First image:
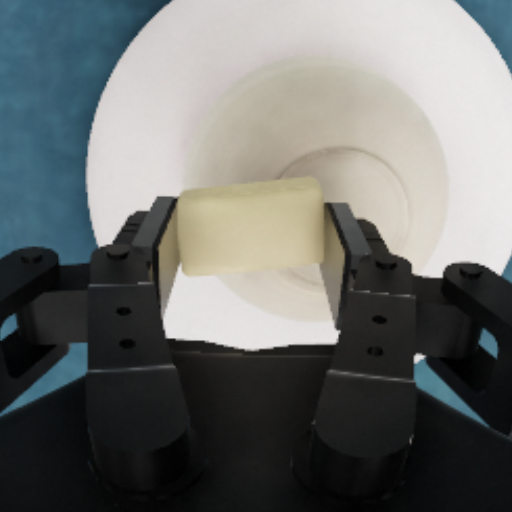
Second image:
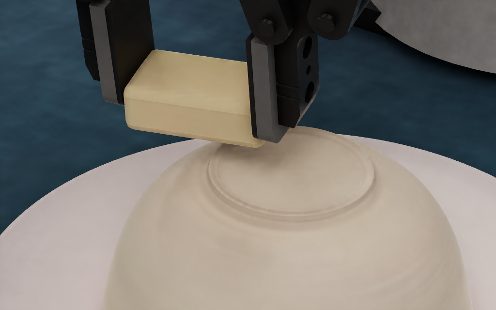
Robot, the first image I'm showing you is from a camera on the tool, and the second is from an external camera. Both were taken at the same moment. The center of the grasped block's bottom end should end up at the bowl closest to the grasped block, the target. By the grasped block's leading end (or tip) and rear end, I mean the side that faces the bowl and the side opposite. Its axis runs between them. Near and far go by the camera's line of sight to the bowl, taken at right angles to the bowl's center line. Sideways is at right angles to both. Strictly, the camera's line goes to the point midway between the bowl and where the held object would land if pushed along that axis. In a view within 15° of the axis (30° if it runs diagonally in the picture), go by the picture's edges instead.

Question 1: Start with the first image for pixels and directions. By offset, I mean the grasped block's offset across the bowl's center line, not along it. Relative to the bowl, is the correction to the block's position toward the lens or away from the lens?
Away from the lens
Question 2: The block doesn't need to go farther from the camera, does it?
Yes, it does.
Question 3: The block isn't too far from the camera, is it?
No, it isn't.
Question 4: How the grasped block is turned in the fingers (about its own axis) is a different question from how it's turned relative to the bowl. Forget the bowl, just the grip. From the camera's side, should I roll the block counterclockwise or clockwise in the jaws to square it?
clockwise
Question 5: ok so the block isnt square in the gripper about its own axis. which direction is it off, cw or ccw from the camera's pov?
ccw
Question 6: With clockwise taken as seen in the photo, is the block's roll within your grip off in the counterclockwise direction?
Yes
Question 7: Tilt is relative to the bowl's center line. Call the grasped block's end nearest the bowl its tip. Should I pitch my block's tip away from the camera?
Yes.
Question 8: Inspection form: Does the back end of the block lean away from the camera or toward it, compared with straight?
The back end leans 4° away from the camera.
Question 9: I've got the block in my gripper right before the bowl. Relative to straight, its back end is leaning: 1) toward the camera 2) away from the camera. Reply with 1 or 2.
2
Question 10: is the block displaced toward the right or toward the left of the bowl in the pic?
toward the left
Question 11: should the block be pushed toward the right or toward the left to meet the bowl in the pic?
toward the right
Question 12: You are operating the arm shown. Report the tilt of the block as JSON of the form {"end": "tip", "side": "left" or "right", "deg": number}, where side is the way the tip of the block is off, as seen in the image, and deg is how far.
{"end": "tip", "side": "right", "deg": 2}
